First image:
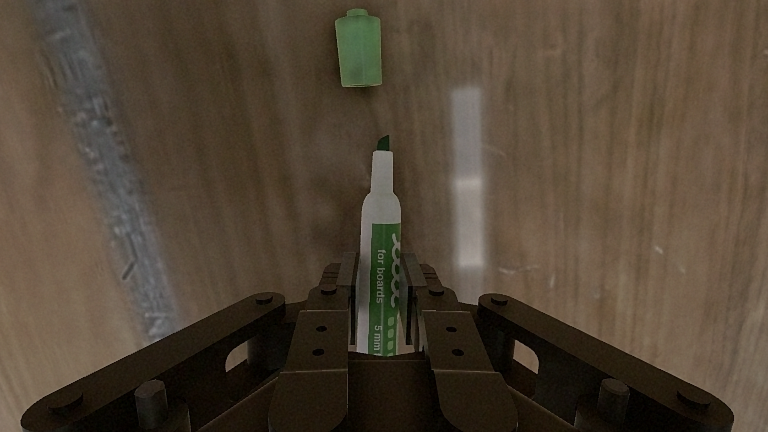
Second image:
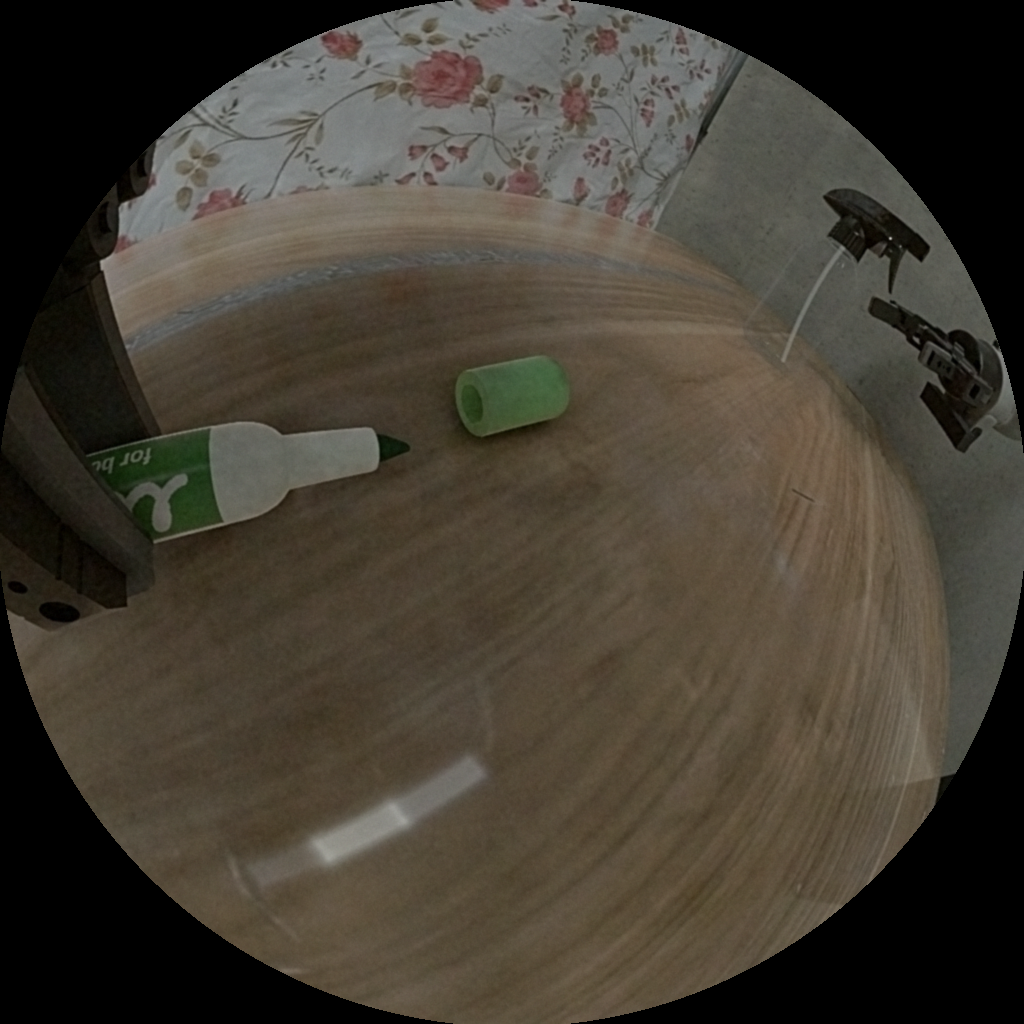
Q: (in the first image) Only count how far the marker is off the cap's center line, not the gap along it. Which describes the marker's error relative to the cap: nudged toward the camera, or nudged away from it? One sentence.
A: It's nudged toward the camera.

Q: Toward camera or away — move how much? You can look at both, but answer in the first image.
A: 2.4 mm away from the camera.

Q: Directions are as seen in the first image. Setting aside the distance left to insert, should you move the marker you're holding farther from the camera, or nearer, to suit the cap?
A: Farther

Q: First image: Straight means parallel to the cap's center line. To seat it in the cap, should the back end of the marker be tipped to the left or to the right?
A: right

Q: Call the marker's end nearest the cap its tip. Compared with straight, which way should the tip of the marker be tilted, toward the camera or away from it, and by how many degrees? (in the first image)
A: Toward the camera, 10°

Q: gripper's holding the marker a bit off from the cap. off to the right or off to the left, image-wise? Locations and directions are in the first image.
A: to the right

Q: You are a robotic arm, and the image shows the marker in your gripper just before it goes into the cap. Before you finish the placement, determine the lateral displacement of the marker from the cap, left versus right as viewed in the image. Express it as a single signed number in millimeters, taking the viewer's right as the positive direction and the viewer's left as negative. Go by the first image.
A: +8.3 mm

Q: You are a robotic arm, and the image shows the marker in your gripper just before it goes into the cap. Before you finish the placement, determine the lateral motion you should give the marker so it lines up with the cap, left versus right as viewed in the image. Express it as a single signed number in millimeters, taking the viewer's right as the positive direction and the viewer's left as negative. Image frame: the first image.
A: -8.3 mm
